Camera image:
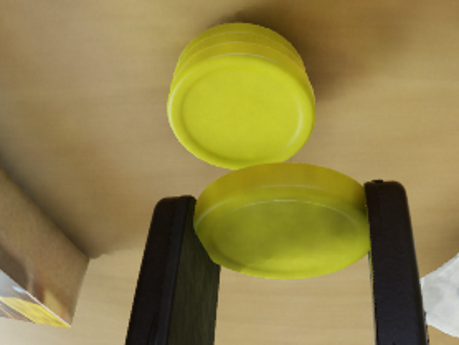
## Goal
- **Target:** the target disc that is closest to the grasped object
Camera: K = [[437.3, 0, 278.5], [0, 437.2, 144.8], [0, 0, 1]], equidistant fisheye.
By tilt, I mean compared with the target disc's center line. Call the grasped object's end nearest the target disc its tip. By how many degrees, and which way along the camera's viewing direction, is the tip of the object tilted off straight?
7° toward the camera

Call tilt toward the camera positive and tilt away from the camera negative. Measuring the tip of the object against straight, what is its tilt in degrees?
+7°

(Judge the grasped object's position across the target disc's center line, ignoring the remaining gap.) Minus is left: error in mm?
9.4 mm

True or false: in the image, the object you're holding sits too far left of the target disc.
False

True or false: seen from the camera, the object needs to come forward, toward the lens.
True
